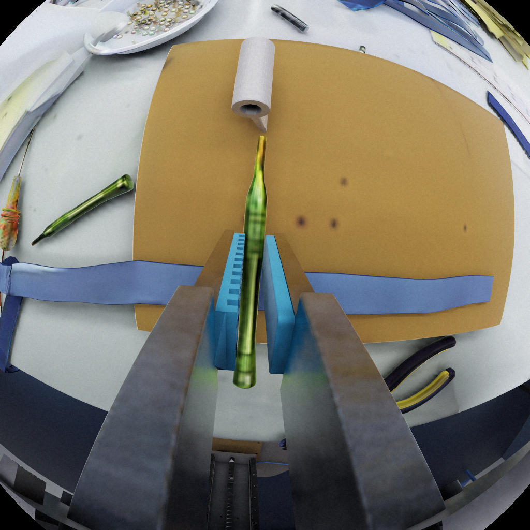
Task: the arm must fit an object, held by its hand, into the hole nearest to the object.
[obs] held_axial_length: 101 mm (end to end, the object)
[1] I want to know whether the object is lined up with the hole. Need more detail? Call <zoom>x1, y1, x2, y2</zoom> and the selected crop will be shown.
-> <zoom>200, 70, 350, 220</zoom>
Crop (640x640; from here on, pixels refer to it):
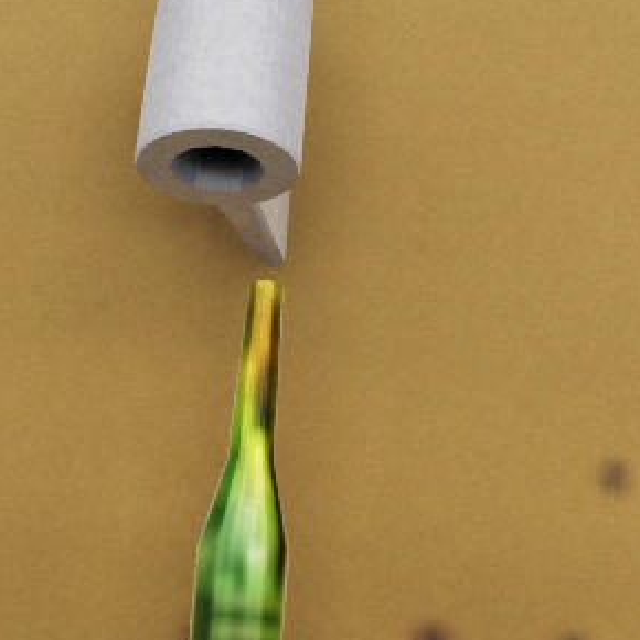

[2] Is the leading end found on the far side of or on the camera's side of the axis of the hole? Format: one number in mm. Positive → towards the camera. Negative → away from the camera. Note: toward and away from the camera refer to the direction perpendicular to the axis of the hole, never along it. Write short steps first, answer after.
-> Leading end at (266, 287), hole at (217, 169)
Gap along the axis ≈ 12.8 mm
Pushed straight in, it lands at (275, 171)
Its miss has a component of 2.4 px towards the camera
Scale that way ≈ 4.99 px/mm
Offset = 2.4 / 4.99 = 0.5 mm
=> +0.5

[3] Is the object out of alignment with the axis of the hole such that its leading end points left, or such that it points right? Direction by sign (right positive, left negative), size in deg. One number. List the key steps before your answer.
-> Leading end at (266, 287)
20 mm back along its center line: (248, 492)
If it were straight, that would be at (251, 493)
The difference has a component of 3.1 px left
At about 11.43 px/mm, that's 3.1 / 11.43 = 0.3 mm
Its back end leans asin(0.3 / 20) = 1° that way, so its leading end points right
=> +1

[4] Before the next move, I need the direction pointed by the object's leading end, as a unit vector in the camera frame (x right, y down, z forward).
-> [0.08, -0.99, -0.11]

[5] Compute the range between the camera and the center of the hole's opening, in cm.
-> 10.3 cm

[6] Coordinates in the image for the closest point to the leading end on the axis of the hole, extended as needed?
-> (205, 285)

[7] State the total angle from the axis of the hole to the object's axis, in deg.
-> 1 degree
